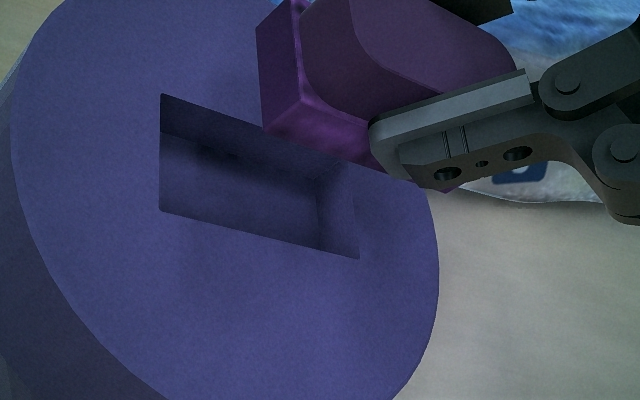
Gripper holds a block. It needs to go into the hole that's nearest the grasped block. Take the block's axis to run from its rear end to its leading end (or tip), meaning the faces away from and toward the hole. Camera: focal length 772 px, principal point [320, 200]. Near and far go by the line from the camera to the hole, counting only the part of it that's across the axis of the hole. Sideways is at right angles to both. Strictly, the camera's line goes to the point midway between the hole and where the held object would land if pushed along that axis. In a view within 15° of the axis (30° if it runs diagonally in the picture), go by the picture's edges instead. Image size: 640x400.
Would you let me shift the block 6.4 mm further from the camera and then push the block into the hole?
Not yet. That move goes the wrong way. Move the block 6.4 mm nearer to the camera. Then guide it straight in.
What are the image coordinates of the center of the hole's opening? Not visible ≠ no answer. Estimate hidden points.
[265, 180]
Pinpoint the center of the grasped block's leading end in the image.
[355, 115]
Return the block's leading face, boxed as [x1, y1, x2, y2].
[252, 25, 446, 195]
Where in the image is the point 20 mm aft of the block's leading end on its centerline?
[408, 75]
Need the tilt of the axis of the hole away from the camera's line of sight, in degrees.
46
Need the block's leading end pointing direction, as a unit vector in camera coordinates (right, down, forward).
[-0.63, 0.41, 0.66]
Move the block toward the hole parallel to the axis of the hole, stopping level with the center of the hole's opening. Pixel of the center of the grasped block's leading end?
[278, 171]
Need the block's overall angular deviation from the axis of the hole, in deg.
0
